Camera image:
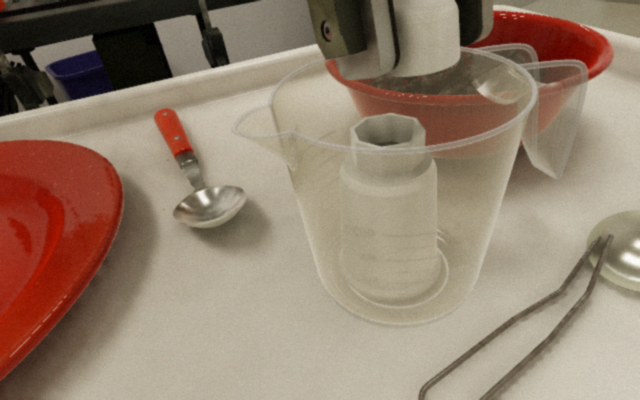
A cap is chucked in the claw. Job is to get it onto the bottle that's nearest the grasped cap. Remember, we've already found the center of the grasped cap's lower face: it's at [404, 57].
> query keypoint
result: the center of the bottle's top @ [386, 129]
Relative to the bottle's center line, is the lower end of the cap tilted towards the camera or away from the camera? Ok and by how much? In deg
0°
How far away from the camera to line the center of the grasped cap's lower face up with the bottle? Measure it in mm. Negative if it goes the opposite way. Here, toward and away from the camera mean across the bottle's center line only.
3.8
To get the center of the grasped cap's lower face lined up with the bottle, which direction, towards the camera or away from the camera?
away
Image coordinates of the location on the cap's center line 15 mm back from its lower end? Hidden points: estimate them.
[405, 3]
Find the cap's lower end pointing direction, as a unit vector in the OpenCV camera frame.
[0.11, 0.80, 0.60]
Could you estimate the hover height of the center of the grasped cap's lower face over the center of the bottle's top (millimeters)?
26.3 mm
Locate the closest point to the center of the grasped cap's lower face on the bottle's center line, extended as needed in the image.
[385, 54]
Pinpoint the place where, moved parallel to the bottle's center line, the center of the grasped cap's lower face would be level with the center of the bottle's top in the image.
[403, 134]
